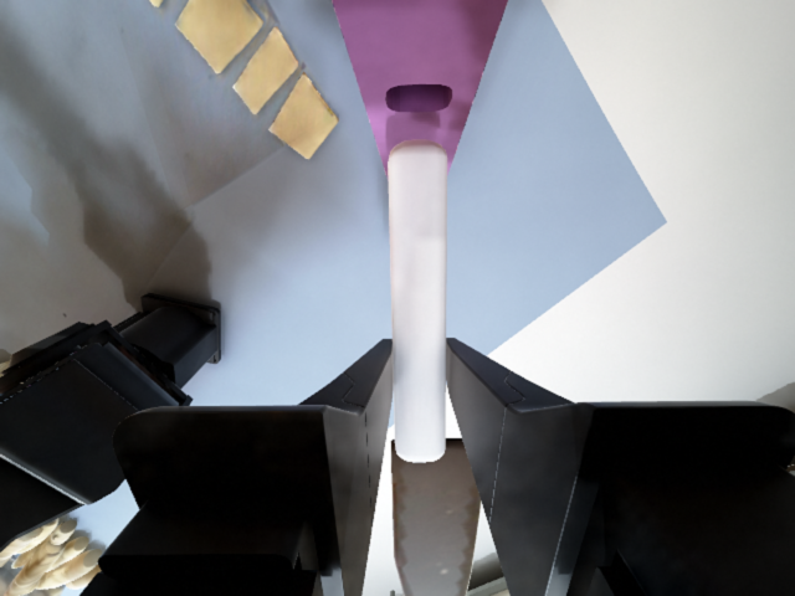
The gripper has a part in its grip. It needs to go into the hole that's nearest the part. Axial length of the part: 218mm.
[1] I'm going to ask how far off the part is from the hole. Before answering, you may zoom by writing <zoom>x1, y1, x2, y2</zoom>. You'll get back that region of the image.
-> <zoom>290, 50, 590, 350</zoom>
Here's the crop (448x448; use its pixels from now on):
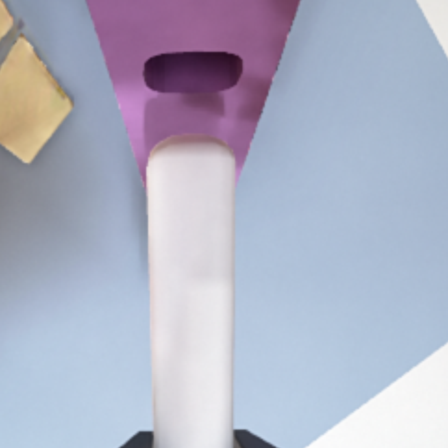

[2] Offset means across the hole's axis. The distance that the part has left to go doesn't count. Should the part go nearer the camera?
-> Yes

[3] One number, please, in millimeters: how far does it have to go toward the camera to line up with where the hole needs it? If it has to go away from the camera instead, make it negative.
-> +3.8 mm

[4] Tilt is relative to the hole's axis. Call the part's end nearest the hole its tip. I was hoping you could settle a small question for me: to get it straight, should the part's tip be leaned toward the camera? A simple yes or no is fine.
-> No

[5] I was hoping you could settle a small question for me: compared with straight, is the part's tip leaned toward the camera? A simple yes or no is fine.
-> Yes
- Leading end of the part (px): (190, 136)
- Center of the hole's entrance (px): (192, 74)
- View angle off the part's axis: 70 deg
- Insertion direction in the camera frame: [-0.01, -0.99, -0.10]
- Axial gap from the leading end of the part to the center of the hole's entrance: 10.9 mm
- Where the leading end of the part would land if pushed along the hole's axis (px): (190, 84)
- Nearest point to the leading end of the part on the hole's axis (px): (192, 128)
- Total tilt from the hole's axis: 3 deg
